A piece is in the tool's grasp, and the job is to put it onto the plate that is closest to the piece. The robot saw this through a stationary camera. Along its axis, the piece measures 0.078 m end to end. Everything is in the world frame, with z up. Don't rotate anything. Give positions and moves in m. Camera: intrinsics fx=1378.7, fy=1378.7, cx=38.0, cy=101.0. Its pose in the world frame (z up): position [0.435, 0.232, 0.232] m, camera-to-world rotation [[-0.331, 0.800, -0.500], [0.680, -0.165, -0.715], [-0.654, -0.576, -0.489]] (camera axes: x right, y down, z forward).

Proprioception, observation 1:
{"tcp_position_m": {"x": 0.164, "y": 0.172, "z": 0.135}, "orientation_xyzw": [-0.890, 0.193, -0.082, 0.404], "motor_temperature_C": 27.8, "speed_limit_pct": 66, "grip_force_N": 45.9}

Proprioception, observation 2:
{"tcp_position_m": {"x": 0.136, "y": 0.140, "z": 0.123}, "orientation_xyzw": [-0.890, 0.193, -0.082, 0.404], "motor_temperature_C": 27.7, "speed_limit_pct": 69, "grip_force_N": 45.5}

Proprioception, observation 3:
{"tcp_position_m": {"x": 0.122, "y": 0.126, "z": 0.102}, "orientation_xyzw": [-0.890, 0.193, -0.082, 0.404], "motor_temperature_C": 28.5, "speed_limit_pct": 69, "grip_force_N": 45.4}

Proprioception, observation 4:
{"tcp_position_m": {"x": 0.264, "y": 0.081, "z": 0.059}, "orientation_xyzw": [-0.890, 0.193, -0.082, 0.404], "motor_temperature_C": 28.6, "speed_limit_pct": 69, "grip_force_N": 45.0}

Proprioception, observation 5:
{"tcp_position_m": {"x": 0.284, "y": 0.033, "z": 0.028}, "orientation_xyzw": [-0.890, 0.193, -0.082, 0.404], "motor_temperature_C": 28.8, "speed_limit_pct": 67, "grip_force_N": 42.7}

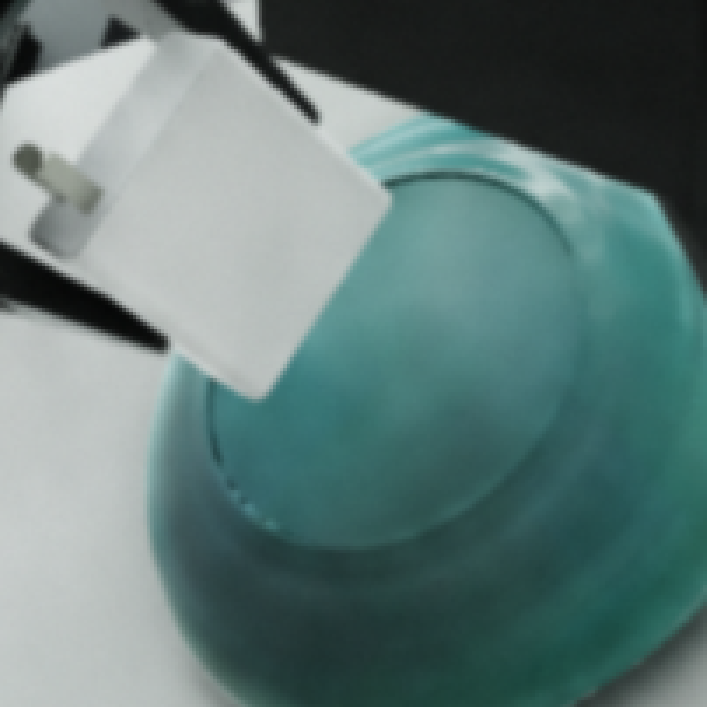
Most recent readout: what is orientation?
[-0.890, 0.193, -0.082, 0.404]

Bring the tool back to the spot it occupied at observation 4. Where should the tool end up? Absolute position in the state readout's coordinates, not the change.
{"x": 0.264, "y": 0.081, "z": 0.059}

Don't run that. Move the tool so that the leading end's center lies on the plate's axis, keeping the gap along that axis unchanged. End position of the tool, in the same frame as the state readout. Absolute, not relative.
{"x": 0.287, "y": 0.038, "z": 0.028}
